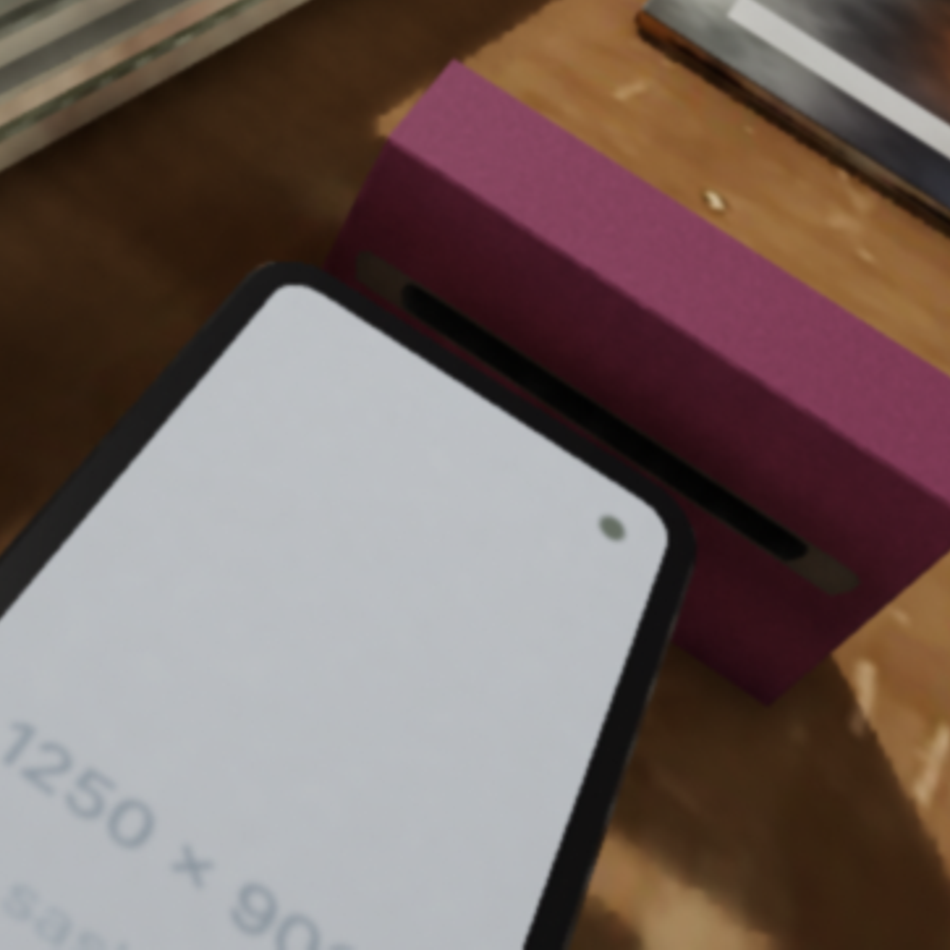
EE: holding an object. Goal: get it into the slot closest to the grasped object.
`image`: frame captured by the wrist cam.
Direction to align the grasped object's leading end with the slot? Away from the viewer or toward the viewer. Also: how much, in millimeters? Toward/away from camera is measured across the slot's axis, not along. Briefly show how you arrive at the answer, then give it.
Leading end at (484, 385), slot at (598, 421)
Gap along the axis ≈ 20.7 mm
Pushed straight in, it lands at (531, 309)
Its miss has a component of 62.6 px toward the viewer
Scale that way ≈ 3.97 px/mm
Offset = 62.6 / 3.97 = 15.8 mm
=> 15.8 mm away

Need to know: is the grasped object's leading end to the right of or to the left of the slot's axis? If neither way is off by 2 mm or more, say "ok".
left

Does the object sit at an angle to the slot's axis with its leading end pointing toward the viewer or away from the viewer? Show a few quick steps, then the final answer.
Leading end at (484, 385)
50 mm back along its center line: (366, 590)
If it were straight, that would be at (345, 610)
The difference has a component of 26.2 px toward the viewer
At about 4.11 px/mm, that's 26.2 / 4.11 = 6.4 mm
Its back end leans asin(6.4 / 50) = 7° that way, so its leading end points away from the viewer
=> away
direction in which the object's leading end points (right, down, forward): [0.37, -0.43, 0.82]
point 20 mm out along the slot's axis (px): (558, 499)
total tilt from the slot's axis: 7°
